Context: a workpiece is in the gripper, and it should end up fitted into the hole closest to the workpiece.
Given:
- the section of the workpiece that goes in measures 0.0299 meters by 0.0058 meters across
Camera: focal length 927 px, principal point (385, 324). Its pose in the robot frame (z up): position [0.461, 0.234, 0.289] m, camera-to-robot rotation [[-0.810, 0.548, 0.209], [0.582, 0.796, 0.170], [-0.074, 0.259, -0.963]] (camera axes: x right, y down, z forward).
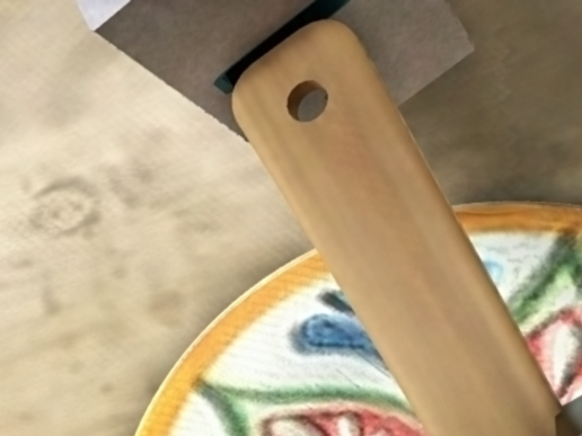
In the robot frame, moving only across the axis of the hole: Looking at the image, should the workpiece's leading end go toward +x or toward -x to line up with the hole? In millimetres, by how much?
1.9 mm -x
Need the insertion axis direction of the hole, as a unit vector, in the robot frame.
[0.00, -0.86, -0.51]
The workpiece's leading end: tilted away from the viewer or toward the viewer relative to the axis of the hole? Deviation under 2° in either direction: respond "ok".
toward
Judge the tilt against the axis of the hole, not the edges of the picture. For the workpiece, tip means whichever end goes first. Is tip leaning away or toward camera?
toward
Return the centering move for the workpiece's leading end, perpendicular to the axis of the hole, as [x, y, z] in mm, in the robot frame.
[-1.9, 0.1, -0.3]
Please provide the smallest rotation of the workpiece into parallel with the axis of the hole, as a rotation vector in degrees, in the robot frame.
[6, -1, 2]
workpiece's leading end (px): (281, 51)
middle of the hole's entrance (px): (284, 38)
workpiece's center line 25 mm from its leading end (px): (336, 148)
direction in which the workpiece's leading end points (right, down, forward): [-0.47, -0.85, 0.23]
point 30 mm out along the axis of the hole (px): (349, 147)
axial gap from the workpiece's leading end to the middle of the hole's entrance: 2.1 mm
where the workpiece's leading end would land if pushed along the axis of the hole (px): (276, 43)
